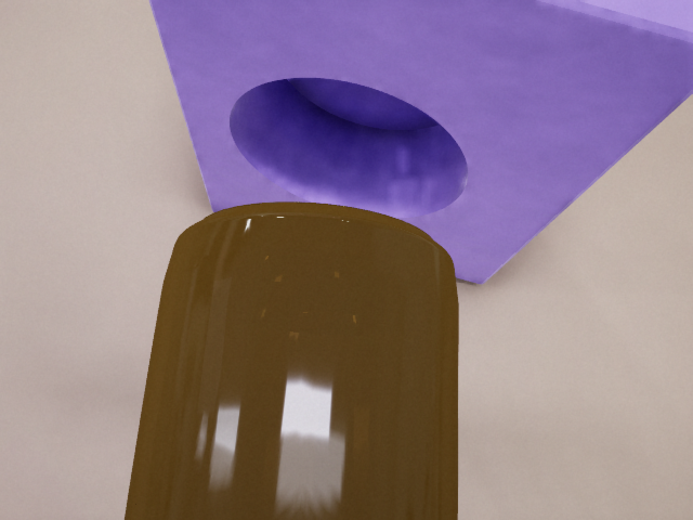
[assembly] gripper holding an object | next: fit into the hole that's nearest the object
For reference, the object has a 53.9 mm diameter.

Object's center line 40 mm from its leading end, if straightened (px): x=254, y=461
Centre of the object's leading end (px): x=316, y=247
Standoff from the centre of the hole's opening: 27.0 mm
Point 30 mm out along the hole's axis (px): x=312, y=280
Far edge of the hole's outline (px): x=332, y=209
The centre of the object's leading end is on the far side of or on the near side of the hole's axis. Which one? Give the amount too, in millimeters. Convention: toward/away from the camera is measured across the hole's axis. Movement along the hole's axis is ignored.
Near side, 12.0 mm
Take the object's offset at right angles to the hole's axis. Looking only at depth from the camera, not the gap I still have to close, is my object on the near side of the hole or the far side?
It's on the near side.
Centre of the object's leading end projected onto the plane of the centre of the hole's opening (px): x=350, y=131
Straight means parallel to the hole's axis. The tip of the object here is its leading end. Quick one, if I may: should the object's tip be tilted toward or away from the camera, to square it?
Away
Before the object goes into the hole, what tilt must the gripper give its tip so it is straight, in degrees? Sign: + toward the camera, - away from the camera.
-3°
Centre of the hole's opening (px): x=346, y=160
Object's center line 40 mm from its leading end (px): x=298, y=468
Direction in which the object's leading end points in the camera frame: [0.07, -0.96, 0.28]
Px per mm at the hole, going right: 4.4
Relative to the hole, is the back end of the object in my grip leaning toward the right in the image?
Yes
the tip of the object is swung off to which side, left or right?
left
